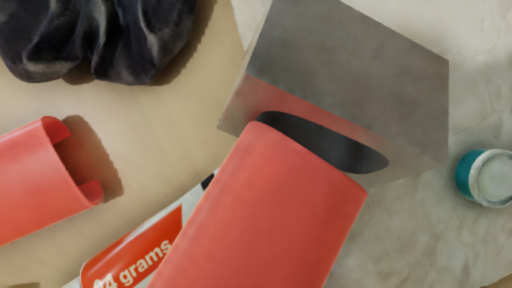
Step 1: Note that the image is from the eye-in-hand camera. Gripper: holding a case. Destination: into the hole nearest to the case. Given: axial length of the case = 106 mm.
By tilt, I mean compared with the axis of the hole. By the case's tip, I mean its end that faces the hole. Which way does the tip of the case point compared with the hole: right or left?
Right
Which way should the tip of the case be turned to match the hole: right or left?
Left
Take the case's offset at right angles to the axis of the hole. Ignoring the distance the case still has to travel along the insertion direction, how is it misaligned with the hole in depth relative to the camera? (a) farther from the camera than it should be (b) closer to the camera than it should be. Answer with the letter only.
a
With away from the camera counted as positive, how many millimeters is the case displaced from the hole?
1.8 mm
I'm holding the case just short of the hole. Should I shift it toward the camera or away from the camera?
I should shift it toward the camera.
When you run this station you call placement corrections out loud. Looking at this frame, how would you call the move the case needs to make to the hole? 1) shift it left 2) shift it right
2
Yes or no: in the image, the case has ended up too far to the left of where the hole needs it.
Yes
